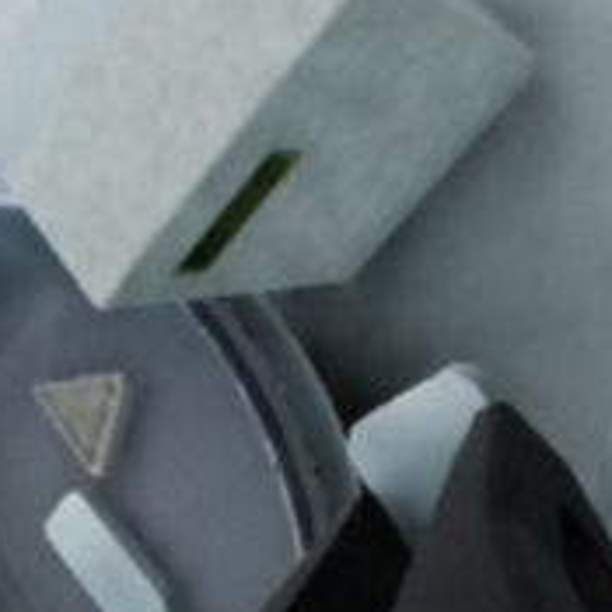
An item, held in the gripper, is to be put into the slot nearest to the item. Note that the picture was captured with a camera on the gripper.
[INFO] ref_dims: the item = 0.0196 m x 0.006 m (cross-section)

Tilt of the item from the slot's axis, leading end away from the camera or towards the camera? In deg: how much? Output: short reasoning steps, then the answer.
If it were straight, the item would be seen about 81° from end-on
It's seen about 92° from end-on
Its tail end leans 92 - 81 = 11° away from the camera, so its leading end points towards the camera
Answer: Towards, 11°
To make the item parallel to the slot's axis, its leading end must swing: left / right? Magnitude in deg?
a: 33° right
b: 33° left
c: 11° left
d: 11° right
c
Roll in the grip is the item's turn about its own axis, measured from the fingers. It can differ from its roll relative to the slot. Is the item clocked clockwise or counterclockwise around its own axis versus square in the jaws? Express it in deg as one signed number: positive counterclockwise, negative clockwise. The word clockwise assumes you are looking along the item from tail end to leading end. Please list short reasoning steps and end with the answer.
Across its leading end, its midline runs from (348, 426) to (463, 359)
Square in the fingers, that would run from (348, 427) to (463, 358)
So it's rolled about 1° counterclockwise
Answer: 1
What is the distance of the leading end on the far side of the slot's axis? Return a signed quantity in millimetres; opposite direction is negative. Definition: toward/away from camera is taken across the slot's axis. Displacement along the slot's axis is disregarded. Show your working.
Leading end at (404, 394), slot at (236, 214)
Gap along the axis ≈ 33.8 mm
Pushed straight in, it lands at (231, 200)
Its miss has a component of 14.0 px towards the camera
Scale that way ≈ 2.99 px/mm
Offset = 14.0 / 2.99 = 4.7 mm
Answer: -4.7
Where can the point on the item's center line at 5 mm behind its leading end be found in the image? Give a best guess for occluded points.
(426, 429)
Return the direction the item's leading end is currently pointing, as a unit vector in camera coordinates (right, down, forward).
[-0.53, -0.83, 0.16]
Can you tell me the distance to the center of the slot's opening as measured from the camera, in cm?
13.3 cm
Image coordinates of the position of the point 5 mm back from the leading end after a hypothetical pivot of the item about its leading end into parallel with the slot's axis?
(432, 424)
